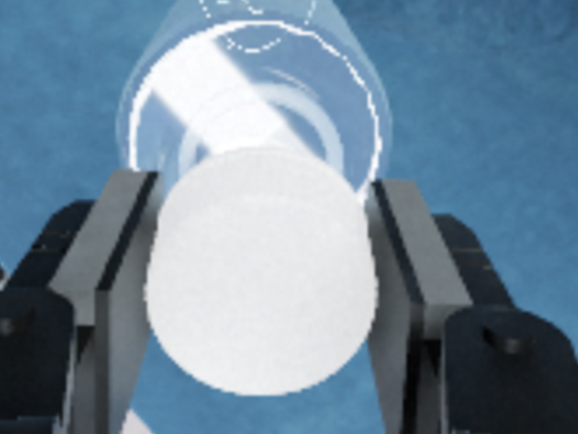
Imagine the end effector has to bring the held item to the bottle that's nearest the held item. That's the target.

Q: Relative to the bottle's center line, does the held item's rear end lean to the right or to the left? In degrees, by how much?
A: Left, 0.3°

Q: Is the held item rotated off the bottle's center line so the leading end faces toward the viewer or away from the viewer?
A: Toward

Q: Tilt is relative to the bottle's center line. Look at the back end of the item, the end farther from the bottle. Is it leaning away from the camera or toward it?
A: Away

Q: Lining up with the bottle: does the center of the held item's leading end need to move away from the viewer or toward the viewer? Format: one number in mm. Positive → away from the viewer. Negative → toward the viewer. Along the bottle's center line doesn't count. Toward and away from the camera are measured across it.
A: 0.0
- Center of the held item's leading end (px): [262, 241]
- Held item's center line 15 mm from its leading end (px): [261, 303]
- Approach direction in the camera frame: [-0.01, -0.18, 0.98]
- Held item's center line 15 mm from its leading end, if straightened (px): [261, 294]
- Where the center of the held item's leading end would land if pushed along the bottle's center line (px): [262, 167]
